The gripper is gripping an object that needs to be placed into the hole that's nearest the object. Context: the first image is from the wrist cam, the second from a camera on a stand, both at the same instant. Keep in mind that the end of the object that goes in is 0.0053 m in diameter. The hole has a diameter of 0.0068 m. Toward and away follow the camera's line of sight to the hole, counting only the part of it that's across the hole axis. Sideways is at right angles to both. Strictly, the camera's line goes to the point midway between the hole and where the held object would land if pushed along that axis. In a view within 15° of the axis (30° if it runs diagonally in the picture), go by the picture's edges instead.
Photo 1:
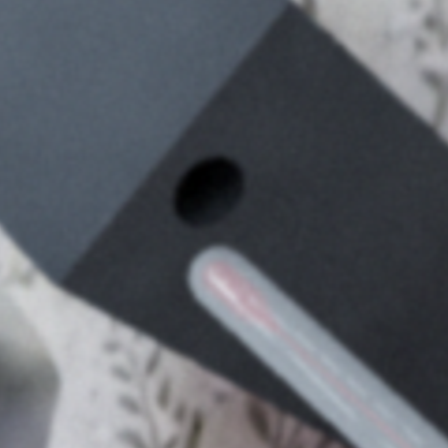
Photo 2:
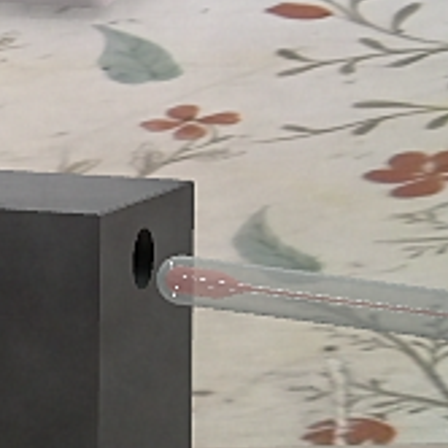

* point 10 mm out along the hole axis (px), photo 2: (230, 264)
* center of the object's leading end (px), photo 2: (158, 276)
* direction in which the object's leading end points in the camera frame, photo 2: [-0.94, -0.12, 0.32]
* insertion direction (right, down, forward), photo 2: [-0.93, -0.05, 0.36]
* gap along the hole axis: 3 mm
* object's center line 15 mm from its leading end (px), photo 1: (310, 360)
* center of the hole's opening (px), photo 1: (209, 192)
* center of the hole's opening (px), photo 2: (143, 258)
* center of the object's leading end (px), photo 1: (202, 262)
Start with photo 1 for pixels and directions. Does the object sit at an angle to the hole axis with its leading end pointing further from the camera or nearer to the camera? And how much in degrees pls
4° nearer
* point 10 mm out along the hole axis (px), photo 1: (273, 254)
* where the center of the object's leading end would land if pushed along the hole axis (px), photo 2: (128, 274)
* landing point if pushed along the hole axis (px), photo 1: (181, 241)
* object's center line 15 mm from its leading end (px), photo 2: (291, 294)
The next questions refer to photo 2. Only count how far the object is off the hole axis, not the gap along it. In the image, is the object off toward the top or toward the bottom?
Bottom
